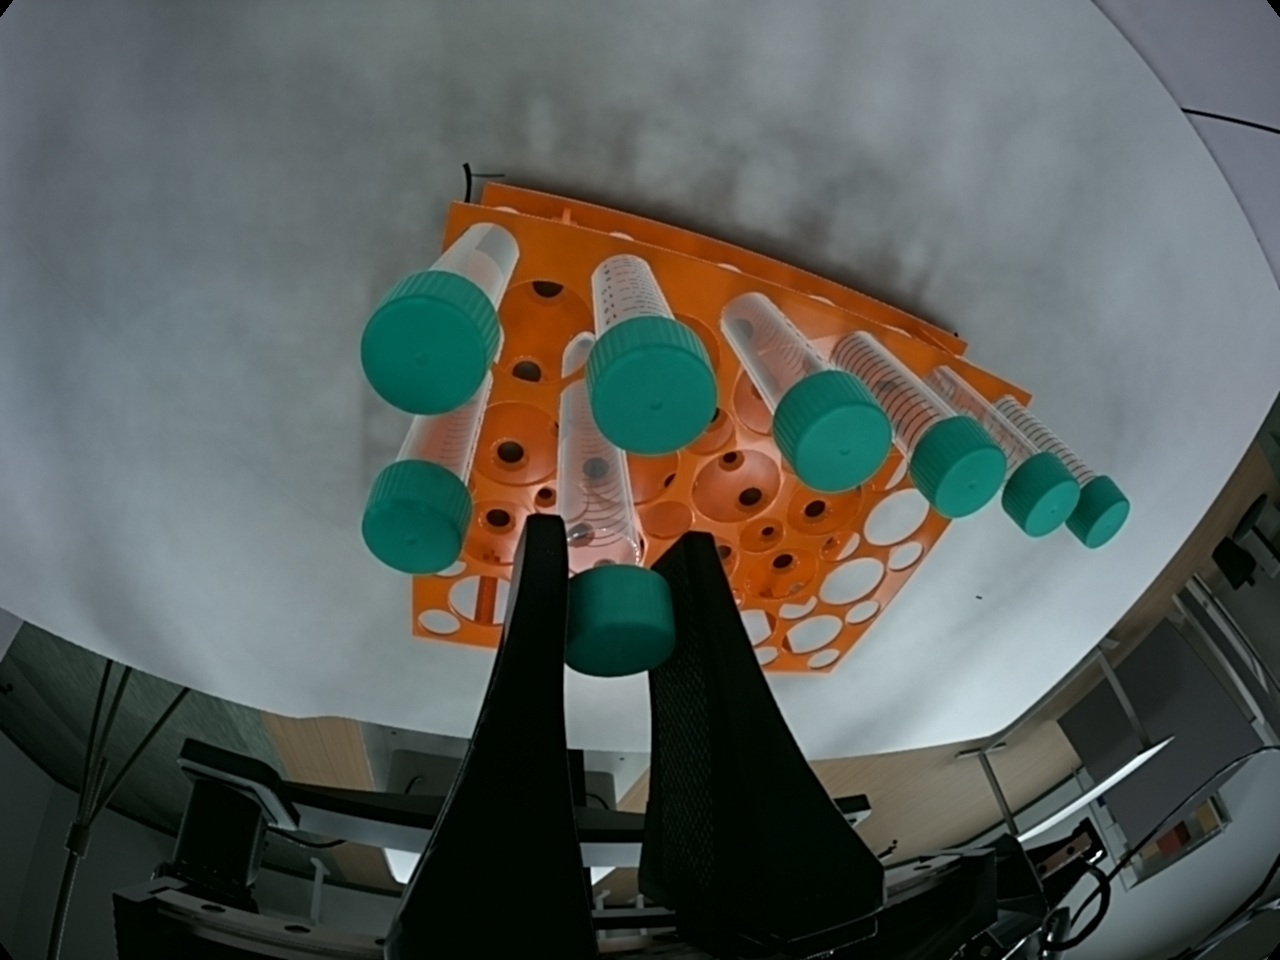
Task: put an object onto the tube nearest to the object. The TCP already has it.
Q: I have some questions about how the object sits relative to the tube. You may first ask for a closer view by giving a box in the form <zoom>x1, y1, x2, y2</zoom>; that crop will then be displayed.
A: <zoom>490, 480, 720, 710</zoom>
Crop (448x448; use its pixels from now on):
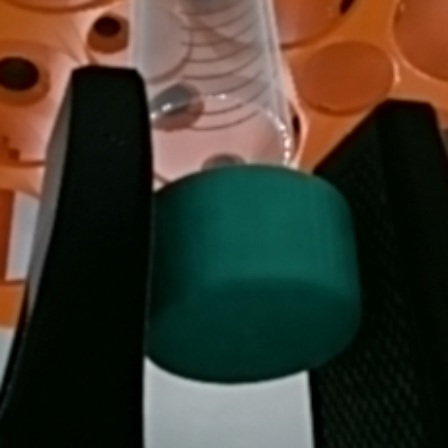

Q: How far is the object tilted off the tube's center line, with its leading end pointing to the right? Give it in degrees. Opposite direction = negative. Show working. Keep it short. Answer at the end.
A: Leading end at [237, 233]
10 mm back along its center line: [249, 324]
If it were straight, that would be at [245, 319]
The difference has a component of 3.5 px to the right
At about 11.47 px/mm, that's 3.5 / 11.47 = 0.3 mm
Its rear end leans asin(0.3 / 10) = 2° that way, so its leading end points to the left
Answer: -2

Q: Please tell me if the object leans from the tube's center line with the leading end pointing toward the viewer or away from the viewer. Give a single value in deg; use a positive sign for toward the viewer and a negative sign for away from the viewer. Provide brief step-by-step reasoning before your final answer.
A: Leading end at [237, 233]
10 mm back along its center line: [249, 324]
If it were straight, that would be at [245, 319]
The difference has a component of 6.6 px away from the viewer
At about 6.58 px/mm, that's 6.6 / 6.58 = 1.0 mm
Its rear end leans asin(1.0 / 10) = 6° that way, so its leading end points toward the viewer
Answer: 6

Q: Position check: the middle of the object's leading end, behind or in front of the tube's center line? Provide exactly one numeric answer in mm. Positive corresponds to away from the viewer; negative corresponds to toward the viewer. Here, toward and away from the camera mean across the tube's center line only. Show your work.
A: Leading end at [237, 233], tube at [210, 154]
Gap along the axis ≈ 9.1 mm
Pushed straight on, it lands at [231, 163]
Its miss has a component of 10.4 px away from the viewer
Scale that way ≈ 7.07 px/mm
Offset = 10.4 / 7.07 = 1.5 mm
Answer: 1.5

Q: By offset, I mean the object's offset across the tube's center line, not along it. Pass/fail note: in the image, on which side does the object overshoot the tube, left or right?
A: Right

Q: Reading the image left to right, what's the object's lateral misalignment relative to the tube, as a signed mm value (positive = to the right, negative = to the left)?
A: +2.0 mm
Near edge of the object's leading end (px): [233, 162]
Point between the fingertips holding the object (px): [237, 116]
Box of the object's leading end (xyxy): [123, 161, 350, 293]
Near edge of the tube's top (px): [205, 92]
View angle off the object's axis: 55°
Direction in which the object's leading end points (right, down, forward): [-0.13, -0.67, 0.73]
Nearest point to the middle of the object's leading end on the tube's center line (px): [215, 224]
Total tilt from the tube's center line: 6°
